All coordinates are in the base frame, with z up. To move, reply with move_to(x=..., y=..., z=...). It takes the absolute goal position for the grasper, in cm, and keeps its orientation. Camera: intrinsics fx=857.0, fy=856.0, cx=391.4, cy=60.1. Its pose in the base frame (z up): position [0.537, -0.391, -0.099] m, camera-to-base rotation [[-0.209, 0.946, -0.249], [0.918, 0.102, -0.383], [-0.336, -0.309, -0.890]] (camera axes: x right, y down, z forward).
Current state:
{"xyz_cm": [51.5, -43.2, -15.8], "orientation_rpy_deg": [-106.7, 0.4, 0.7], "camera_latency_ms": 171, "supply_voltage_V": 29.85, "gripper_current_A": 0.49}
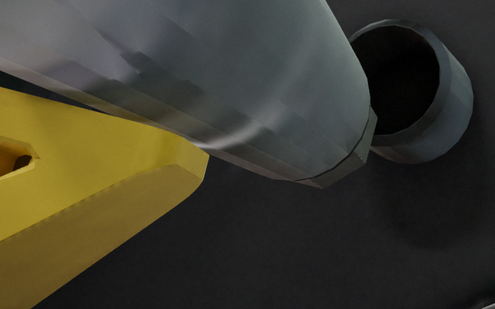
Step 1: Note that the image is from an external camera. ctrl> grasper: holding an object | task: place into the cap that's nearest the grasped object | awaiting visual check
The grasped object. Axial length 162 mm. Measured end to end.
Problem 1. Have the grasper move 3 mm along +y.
move_to(x=51.5, y=-42.9, z=-15.8)

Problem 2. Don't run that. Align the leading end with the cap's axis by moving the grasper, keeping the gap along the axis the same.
move_to(x=50.0, y=-43.0, z=-15.8)

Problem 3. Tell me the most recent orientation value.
[-106.7, 0.4, 0.7]
